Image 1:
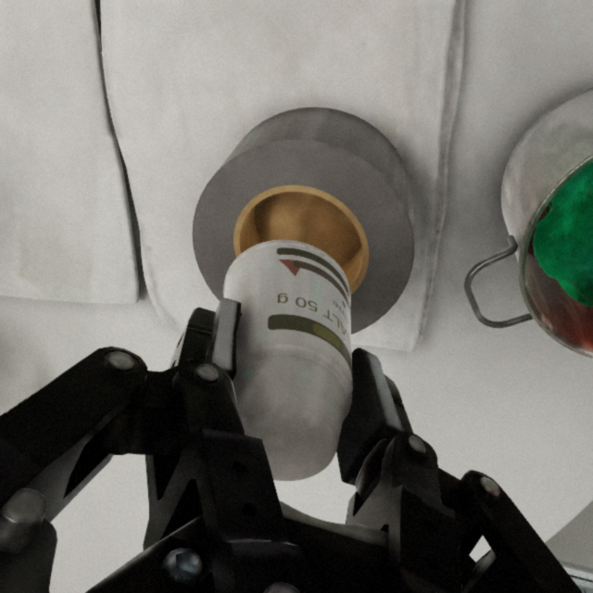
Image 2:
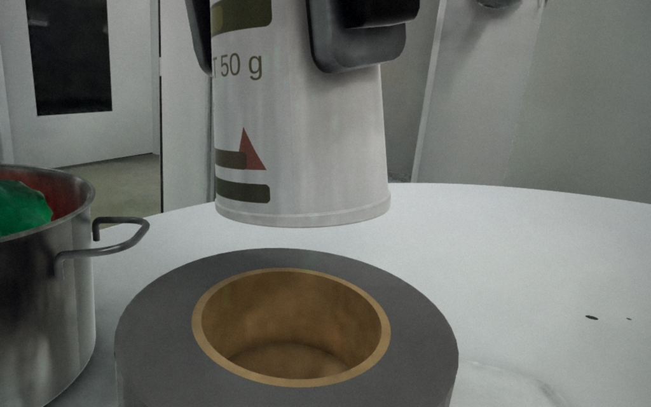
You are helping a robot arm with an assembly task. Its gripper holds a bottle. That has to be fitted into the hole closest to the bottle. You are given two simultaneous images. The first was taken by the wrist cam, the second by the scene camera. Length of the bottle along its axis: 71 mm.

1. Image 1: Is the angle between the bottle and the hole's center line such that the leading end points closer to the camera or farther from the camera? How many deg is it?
Closer, 1.0 degrees
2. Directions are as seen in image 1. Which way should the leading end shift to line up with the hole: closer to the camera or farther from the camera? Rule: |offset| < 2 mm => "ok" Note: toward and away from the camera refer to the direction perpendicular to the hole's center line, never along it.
ok
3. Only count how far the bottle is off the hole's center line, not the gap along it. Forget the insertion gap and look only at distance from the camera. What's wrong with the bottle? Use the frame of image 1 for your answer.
Too far from the camera.
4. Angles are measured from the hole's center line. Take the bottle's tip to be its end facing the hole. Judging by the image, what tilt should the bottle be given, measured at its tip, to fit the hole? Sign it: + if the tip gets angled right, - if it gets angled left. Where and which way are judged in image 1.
8.4°
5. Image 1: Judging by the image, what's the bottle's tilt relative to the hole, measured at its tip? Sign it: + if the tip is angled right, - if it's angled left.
-8.4°
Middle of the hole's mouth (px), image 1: x=300, y=251
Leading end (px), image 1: x=287, y=295
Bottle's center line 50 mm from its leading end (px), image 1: x=282, y=397
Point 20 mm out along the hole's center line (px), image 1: x=292, y=276
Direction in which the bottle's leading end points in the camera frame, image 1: [0.01, -0.57, 0.82]
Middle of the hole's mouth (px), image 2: x=292, y=315
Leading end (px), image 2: x=303, y=204
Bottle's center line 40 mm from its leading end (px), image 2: x=300, y=37
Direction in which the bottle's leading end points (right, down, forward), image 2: [0.01, 0.98, 0.22]
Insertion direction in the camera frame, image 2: [-0.10, 0.94, 0.32]
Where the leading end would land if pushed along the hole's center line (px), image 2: x=293, y=313
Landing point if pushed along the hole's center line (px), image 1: x=300, y=253
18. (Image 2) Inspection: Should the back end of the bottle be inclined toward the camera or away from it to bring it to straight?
The back end should be inclined 6.2° toward the camera.
